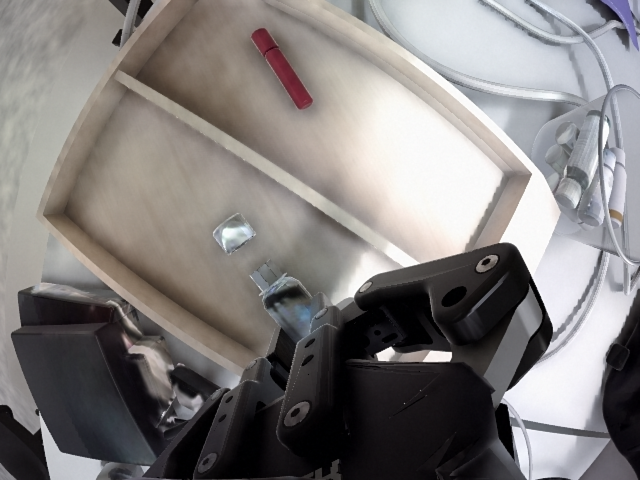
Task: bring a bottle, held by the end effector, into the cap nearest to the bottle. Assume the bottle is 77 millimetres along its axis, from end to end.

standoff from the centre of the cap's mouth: 14.2 mm
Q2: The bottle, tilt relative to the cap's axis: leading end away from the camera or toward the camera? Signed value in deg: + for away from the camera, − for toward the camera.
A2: 1
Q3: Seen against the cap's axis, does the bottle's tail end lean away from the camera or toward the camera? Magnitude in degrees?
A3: 1° toward
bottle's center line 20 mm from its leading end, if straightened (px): [285, 299]
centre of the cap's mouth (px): [242, 244]
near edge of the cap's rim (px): [241, 243]
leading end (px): [259, 267]
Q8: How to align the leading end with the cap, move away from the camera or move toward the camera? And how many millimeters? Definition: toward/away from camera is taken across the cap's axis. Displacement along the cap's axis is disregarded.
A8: Unclear from this view: probably between 22.0 mm toward and 9.0 mm away. I'd look again from closer, or from another side.
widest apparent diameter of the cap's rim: 30 px
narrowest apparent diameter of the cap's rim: 2 px
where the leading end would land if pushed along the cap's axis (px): [241, 244]
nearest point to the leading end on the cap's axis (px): [259, 267]
